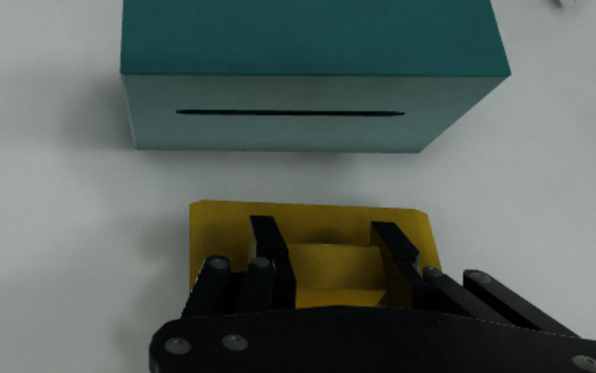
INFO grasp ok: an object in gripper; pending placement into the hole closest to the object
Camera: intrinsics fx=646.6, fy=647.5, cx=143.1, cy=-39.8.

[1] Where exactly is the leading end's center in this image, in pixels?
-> (306, 206)
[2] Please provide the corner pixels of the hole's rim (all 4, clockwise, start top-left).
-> (175, 109), (406, 111), (402, 116), (175, 114)
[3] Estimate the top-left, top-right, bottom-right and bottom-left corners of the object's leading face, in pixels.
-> (190, 198), (427, 208), (423, 214), (189, 204)
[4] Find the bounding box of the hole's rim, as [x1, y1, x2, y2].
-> [175, 109, 406, 116]
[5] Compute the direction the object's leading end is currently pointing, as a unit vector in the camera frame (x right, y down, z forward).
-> [0.05, -0.72, 0.69]
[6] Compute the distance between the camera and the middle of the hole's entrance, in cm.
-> 21.6 cm
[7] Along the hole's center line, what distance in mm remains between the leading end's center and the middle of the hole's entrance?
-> 27.0 mm
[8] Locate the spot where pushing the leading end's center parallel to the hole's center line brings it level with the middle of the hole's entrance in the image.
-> (297, 119)
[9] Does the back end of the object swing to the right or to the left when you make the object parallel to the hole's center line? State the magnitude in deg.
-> 1° left
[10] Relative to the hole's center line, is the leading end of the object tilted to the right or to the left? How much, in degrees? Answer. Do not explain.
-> 1° left
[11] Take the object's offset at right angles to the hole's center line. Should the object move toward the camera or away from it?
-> toward
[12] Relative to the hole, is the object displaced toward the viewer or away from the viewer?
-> Away from the viewer
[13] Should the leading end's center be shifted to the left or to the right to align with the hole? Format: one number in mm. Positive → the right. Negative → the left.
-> -2.6
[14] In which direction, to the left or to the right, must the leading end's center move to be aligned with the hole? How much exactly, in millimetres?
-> 2.6 mm left
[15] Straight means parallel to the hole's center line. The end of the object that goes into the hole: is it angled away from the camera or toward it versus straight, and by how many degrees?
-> Away from the camera, 12°
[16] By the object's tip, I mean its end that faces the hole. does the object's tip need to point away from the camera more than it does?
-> no
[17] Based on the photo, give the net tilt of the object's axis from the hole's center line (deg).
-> 12
